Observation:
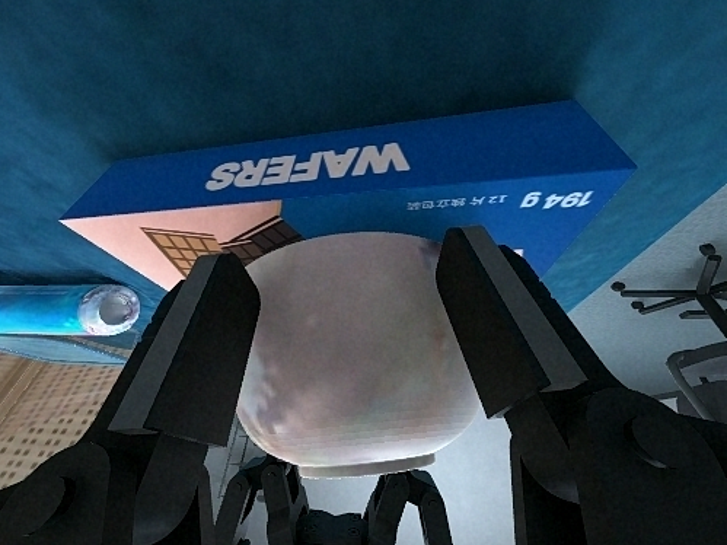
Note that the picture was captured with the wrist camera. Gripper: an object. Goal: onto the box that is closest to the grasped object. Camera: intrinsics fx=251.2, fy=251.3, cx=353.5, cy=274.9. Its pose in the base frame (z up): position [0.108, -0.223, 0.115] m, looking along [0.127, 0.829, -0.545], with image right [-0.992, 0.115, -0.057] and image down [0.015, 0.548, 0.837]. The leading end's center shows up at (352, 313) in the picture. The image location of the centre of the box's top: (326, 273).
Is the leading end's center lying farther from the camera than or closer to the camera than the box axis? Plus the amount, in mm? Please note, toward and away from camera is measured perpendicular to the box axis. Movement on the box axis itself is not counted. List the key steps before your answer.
Leading end at (352, 313), box at (326, 273)
Gap along the axis ≈ 18.7 mm
Pushed straight on, it lands at (354, 281)
Its miss has a component of 4.9 px farther from the camera
Scale that way ≈ 1.01 px/mm
Offset = 4.9 / 1.01 = 4.9 mm
So: farther, 4.9 mm
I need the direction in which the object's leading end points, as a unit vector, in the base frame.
[0.14, -0.02, -0.99]
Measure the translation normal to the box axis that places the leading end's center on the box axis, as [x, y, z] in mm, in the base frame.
[13.8, -7.9, 0.0]
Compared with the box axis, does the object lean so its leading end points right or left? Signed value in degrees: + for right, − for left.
-8
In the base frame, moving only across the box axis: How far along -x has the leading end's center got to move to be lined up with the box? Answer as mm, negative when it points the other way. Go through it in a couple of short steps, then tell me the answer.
Move right ≈ -15.2 mm, along [-0.98, 0.21, 0.00]
Move farther from the camera ≈ -4.8 mm, along [0.21, 0.98, 0.00]
x: -15.2 × -0.98 + -4.8 × 0.21 = 13.9 mm
So: -13.9
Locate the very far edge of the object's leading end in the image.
(344, 349)
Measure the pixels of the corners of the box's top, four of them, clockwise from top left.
(55, 219), (644, 163), (516, 311), (204, 315)
